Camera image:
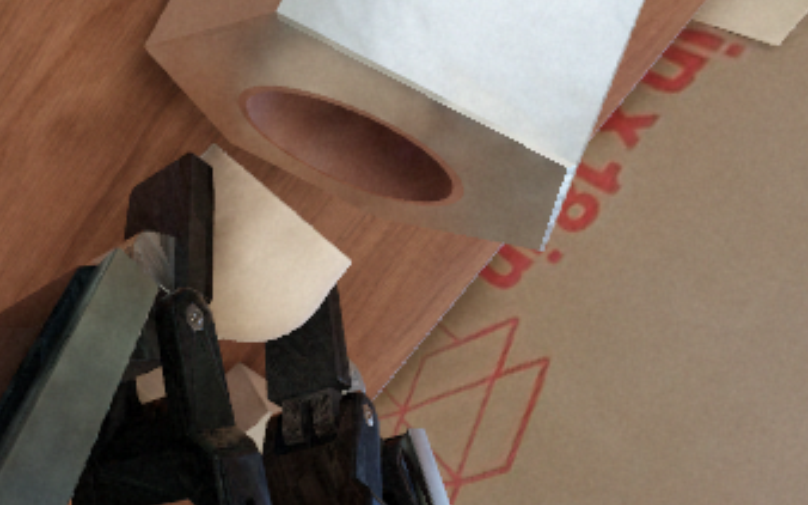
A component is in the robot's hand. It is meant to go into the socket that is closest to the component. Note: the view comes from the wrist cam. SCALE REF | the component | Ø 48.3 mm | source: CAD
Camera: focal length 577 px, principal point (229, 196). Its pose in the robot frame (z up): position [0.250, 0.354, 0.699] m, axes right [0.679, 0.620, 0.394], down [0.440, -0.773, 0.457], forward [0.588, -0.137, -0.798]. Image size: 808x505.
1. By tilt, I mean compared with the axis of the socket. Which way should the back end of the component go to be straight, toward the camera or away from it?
Toward the camera, by 10°.

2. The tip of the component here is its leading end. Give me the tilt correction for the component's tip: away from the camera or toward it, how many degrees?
Away from the camera, 10°

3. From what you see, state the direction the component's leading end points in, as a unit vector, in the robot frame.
[0.07, 1.00, -0.05]

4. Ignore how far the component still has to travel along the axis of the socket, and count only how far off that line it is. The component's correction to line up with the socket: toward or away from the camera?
Toward

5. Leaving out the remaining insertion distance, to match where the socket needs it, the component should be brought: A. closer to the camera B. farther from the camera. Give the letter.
A

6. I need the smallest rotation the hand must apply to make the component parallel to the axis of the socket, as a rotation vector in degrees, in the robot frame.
[-18, 2, 4]

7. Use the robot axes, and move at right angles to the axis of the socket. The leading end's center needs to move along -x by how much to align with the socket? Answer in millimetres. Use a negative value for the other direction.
7

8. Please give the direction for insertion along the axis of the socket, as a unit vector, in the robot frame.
[0.00, 0.94, -0.35]

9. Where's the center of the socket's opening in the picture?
(344, 151)

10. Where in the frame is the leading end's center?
(282, 201)

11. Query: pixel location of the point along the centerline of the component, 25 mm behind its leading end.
(218, 274)

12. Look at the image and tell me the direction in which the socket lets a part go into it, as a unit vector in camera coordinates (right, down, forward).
[0.44, -0.88, 0.15]

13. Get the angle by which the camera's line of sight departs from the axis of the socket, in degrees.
73°

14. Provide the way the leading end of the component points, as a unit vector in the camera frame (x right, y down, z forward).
[0.65, -0.76, -0.05]

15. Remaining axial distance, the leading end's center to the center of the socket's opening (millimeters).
13 mm

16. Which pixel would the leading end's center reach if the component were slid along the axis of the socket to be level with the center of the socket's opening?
(304, 156)
